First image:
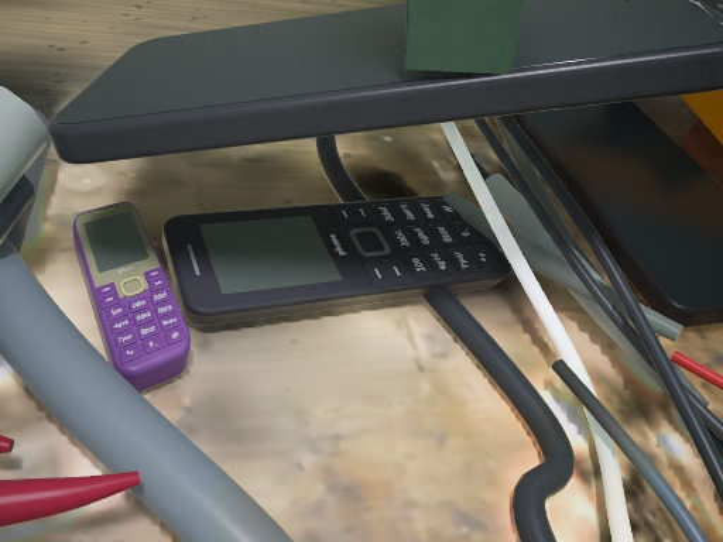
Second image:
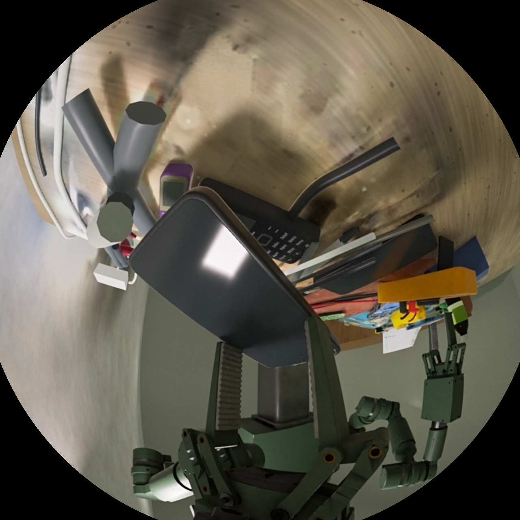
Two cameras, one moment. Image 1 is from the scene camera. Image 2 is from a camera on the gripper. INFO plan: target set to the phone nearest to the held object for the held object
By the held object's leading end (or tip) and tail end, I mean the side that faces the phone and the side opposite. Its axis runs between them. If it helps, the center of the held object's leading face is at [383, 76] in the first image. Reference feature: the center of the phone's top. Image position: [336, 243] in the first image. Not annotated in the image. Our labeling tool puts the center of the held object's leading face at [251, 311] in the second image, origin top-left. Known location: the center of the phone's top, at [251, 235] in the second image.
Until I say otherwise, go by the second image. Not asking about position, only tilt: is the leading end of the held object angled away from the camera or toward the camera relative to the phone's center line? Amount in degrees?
Away, 19°
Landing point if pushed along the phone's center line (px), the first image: [347, 246]
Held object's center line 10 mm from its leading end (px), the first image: [379, 40]
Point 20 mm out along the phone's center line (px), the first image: [345, 197]
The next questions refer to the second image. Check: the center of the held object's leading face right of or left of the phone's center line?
Right
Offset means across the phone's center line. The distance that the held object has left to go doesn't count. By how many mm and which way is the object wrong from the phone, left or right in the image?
2 mm right
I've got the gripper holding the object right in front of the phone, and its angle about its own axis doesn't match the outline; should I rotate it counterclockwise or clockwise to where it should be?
Rotate it 22° counterclockwise.
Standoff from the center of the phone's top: 64 mm
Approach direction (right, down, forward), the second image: [0.01, -0.85, 0.53]
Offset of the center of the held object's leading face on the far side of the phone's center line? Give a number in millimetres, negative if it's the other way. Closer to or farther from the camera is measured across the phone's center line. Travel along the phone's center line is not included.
+3
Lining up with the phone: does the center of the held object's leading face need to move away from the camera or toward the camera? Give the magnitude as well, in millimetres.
Toward, 3 mm
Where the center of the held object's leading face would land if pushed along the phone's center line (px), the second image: [253, 237]
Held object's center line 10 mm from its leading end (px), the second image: [248, 323]
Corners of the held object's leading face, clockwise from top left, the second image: [204, 176], [342, 343], [271, 361], [131, 253]
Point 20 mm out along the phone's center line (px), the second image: [250, 255]
